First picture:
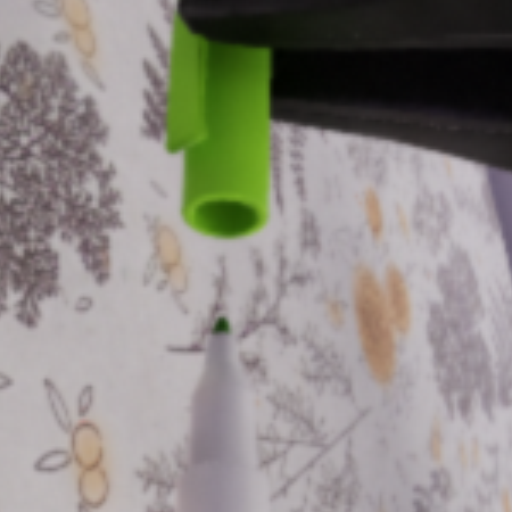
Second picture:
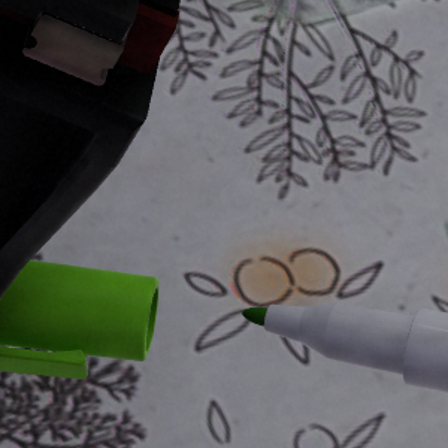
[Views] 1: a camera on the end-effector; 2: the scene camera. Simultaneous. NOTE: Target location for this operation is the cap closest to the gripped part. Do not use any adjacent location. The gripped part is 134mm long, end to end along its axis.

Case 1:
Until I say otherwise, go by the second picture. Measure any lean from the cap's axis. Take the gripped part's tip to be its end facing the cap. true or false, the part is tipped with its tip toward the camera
false
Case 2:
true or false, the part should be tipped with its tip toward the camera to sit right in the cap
true
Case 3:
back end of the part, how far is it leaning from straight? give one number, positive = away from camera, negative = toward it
-12°
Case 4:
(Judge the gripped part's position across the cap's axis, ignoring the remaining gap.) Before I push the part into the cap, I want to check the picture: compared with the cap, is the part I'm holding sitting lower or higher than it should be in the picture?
higher
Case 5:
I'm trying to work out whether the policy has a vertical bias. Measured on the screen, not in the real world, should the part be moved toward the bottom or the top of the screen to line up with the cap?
Bottom
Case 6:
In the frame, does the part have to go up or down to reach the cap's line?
It has to go down in the frame.
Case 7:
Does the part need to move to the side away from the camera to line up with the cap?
No
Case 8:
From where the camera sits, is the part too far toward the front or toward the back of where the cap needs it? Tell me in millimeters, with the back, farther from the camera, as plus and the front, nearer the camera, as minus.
+5.4 mm
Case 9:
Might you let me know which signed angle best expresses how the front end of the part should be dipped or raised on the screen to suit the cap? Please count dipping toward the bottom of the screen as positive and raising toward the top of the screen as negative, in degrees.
+4°
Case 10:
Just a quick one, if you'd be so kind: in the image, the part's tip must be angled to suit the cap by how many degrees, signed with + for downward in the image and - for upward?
+4°
